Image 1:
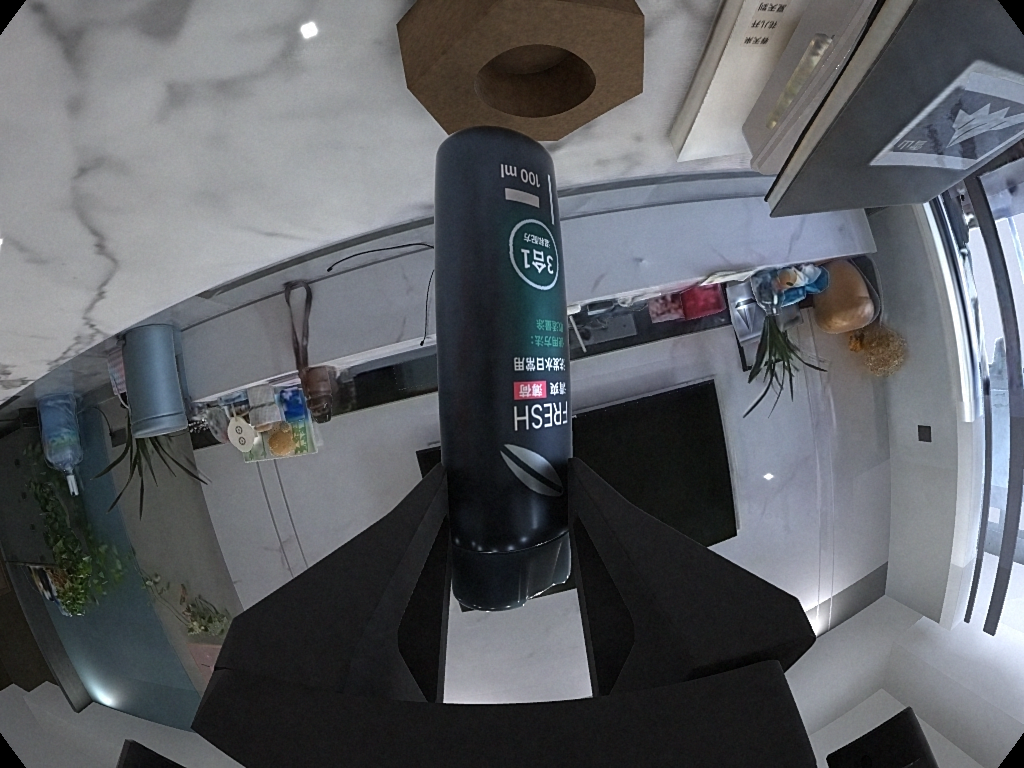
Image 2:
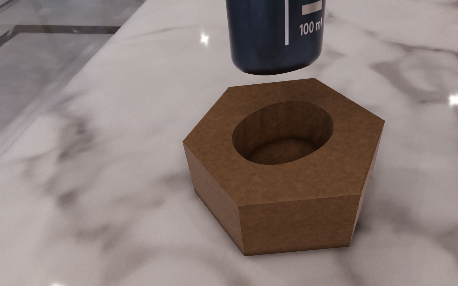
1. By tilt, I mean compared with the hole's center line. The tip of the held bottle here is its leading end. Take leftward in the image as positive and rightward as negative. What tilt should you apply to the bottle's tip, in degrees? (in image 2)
-2°
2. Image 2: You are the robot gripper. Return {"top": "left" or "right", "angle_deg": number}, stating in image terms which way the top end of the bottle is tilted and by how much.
{"top": "right", "angle_deg": 2}
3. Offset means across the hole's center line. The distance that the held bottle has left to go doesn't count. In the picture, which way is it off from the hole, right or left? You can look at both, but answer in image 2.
left
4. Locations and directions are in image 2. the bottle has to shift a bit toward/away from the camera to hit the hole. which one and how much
toward, 18.4 mm
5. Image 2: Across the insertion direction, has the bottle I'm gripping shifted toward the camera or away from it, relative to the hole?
It has shifted away from the camera.
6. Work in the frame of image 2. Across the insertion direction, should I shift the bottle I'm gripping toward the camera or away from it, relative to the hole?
I should shift it toward the camera.
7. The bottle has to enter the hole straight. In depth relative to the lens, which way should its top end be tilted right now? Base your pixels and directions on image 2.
Toward the lens
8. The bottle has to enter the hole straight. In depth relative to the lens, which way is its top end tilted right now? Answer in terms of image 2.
Away from the lens
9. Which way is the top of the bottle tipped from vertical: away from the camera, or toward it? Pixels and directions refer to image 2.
away
